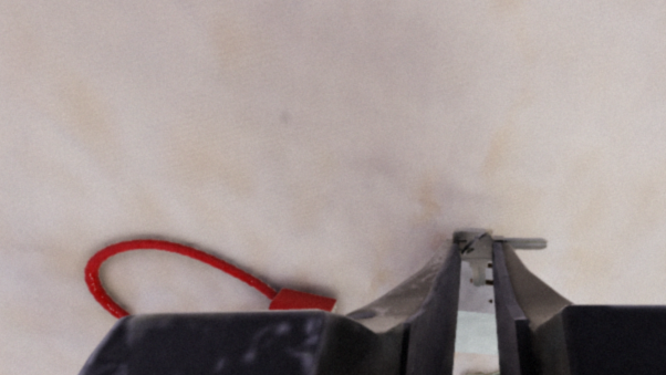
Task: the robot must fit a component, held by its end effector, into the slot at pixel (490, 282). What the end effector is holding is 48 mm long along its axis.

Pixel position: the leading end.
(479, 285)

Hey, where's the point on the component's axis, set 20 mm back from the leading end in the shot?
(478, 263)

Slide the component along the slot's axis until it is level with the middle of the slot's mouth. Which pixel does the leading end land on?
(475, 297)

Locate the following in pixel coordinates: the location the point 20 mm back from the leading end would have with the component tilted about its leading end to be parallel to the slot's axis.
(487, 259)

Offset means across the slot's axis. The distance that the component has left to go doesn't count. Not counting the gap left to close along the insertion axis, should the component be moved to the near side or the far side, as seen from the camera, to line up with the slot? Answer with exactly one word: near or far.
far

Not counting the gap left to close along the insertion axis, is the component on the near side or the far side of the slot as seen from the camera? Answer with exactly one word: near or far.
near

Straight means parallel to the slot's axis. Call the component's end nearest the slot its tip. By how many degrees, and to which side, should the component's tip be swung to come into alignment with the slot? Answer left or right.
9.3 degrees, left

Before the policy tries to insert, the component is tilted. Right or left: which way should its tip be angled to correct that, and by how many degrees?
Left, 9.3 degrees

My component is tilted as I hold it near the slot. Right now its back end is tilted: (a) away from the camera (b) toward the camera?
b

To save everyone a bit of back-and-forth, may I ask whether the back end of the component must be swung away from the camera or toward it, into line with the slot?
Away
